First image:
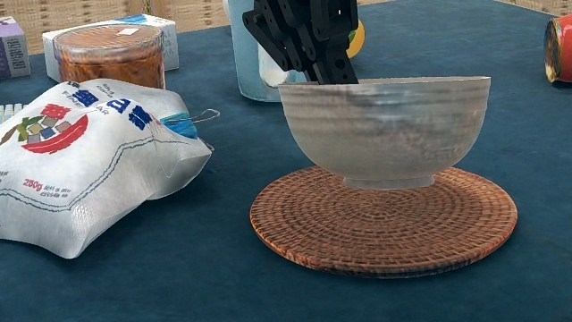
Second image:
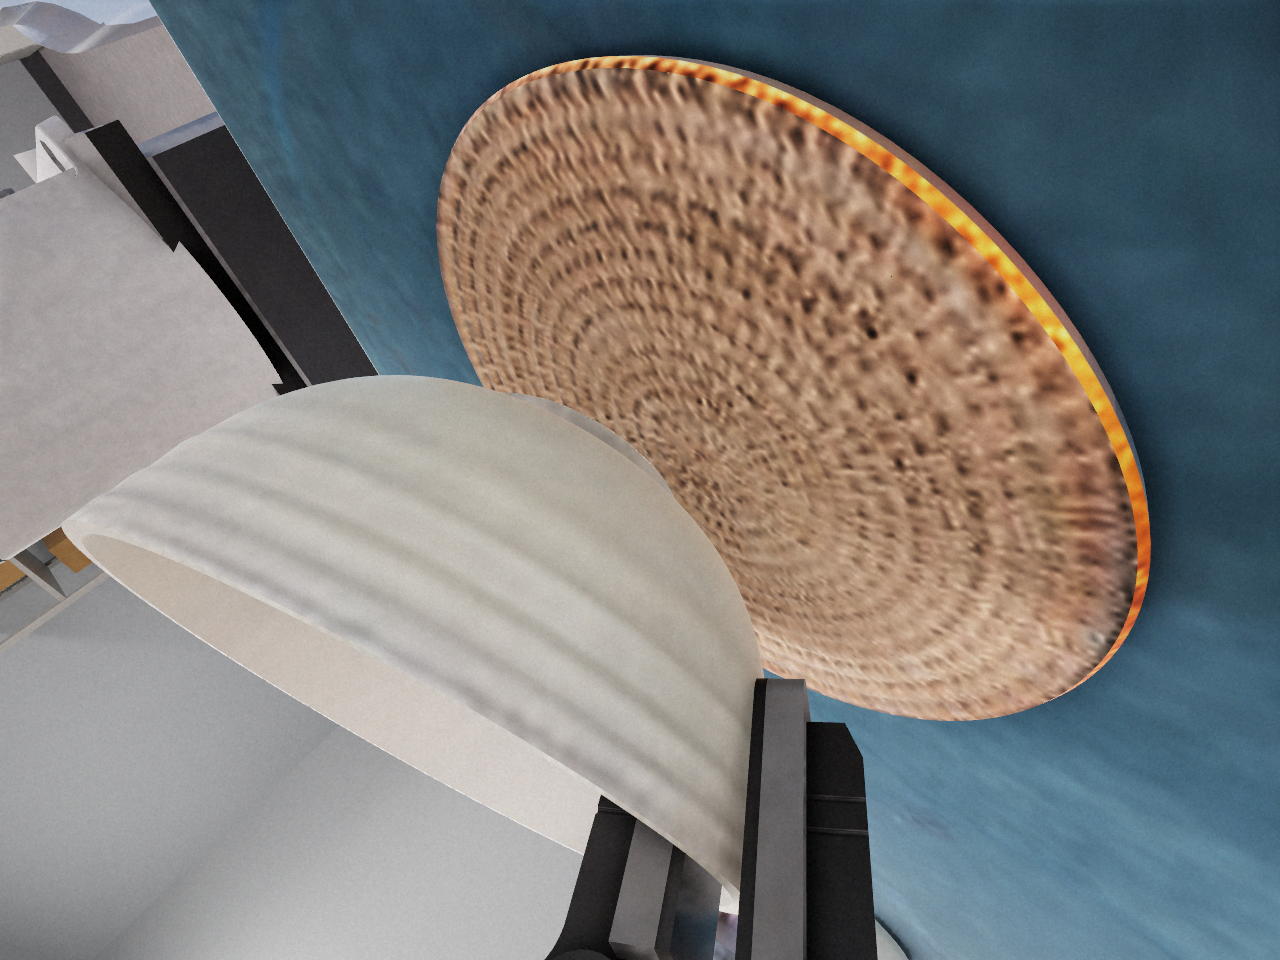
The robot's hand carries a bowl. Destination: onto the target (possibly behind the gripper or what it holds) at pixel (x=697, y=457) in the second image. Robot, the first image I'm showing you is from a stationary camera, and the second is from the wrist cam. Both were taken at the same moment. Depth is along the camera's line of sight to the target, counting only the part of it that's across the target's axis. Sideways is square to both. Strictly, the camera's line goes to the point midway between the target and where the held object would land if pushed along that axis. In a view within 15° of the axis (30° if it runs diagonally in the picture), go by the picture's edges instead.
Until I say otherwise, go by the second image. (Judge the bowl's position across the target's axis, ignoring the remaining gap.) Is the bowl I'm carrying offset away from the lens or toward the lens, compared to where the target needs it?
It's offset away from the lens.
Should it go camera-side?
Yes.
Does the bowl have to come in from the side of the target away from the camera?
Yes
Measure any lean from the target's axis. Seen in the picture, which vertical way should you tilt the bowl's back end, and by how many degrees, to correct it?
Up, 14°
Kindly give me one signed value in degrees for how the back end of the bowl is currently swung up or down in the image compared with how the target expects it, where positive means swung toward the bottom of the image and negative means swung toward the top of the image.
+14°
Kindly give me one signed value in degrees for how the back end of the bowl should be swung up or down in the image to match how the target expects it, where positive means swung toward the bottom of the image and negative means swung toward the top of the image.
-14°
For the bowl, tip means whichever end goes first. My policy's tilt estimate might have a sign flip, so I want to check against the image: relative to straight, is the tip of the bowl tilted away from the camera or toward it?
The tip is tilted away from the camera.
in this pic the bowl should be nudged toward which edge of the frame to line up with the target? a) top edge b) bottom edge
b
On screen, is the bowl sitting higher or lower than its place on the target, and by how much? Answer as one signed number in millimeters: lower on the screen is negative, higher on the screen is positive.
+15.2 mm
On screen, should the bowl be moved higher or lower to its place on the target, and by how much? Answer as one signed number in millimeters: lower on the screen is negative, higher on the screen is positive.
-15.2 mm
